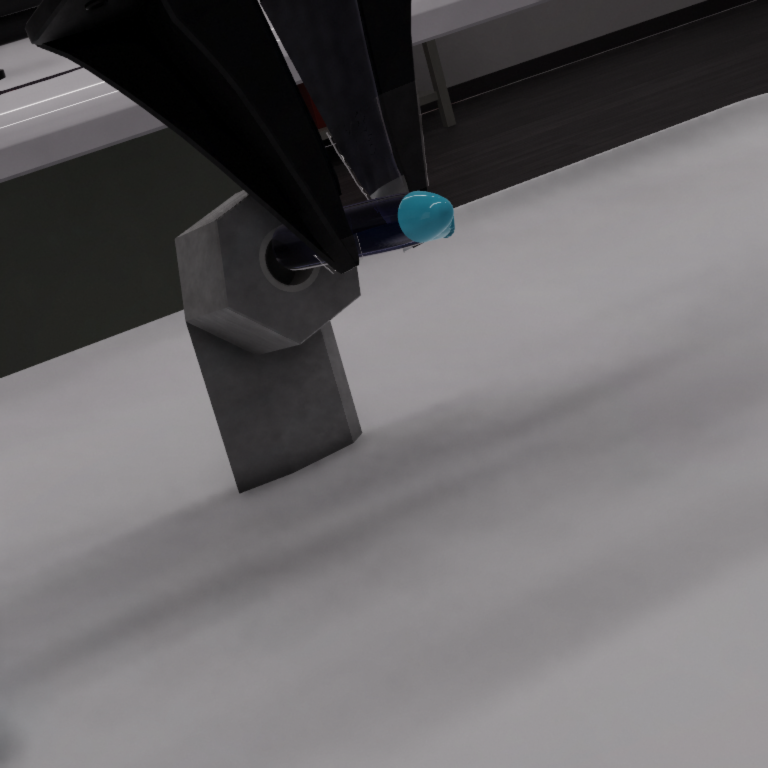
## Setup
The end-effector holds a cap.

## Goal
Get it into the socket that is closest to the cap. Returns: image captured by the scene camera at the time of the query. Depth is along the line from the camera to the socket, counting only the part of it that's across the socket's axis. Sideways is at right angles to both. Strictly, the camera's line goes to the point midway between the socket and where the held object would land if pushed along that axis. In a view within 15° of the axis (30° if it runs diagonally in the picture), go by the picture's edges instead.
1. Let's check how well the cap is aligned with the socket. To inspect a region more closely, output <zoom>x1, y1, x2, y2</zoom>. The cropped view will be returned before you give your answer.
<zoom>220, 170, 390, 340</zoom>
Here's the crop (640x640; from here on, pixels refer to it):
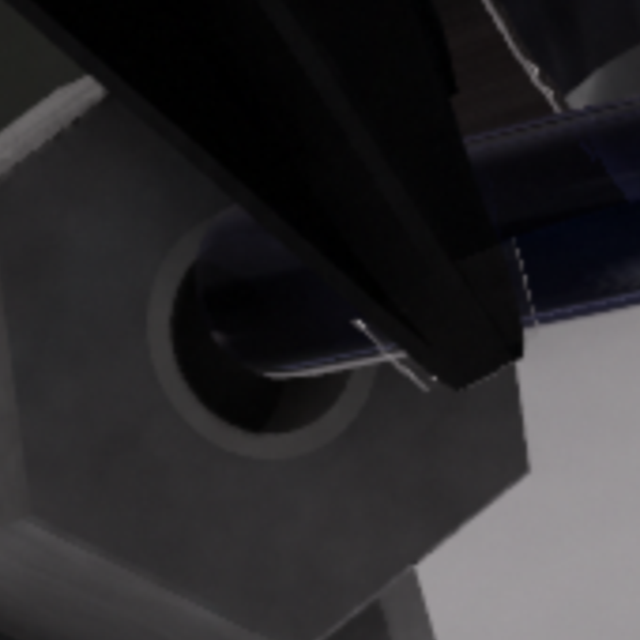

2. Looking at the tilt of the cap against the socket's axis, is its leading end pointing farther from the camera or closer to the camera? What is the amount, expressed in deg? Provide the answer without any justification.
1° closer

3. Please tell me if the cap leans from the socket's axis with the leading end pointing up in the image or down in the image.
Up

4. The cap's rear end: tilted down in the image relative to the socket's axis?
Yes

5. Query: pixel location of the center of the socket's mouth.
(264,333)

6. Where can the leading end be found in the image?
(279,283)

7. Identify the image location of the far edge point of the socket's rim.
(349,301)

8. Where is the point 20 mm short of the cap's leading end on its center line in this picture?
(433,248)

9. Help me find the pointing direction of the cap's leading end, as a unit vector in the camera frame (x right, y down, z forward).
[-0.50, 0.03, 0.86]

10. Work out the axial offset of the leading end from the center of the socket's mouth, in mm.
4.1

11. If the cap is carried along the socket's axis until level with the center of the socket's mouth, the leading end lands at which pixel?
(252,293)

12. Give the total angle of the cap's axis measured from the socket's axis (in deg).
4
